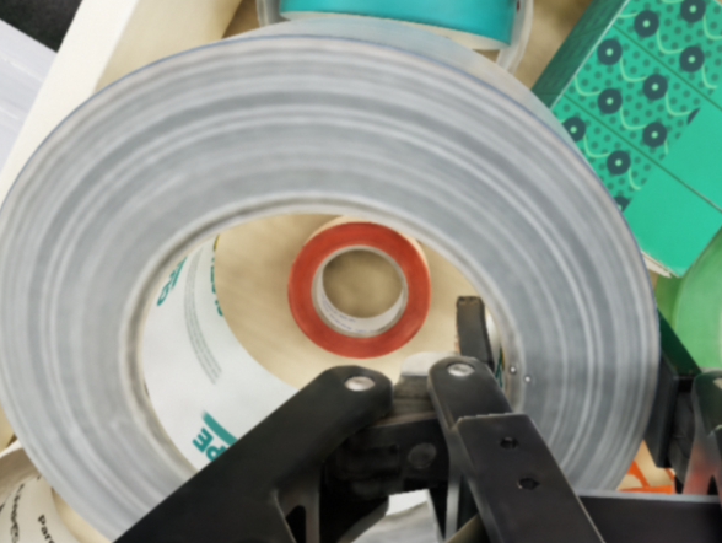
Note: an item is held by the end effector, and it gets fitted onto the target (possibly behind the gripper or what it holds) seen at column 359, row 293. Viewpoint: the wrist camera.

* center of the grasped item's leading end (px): (353, 286)
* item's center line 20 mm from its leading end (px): (342, 321)
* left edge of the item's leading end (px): (99, 283)
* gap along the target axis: 64.6 mm
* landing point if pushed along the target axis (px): (369, 237)
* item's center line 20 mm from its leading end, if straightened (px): (346, 309)
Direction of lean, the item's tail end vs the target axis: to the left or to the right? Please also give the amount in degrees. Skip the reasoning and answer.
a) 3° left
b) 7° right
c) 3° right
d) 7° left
a
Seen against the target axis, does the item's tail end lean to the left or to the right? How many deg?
3° left
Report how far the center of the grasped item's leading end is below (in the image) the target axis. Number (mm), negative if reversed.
-21.1
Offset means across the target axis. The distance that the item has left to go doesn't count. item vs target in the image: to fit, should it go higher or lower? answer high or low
low
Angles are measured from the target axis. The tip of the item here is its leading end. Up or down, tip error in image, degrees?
Up 9°
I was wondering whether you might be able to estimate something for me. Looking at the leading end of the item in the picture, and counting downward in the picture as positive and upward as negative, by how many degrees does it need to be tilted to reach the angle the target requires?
+9°
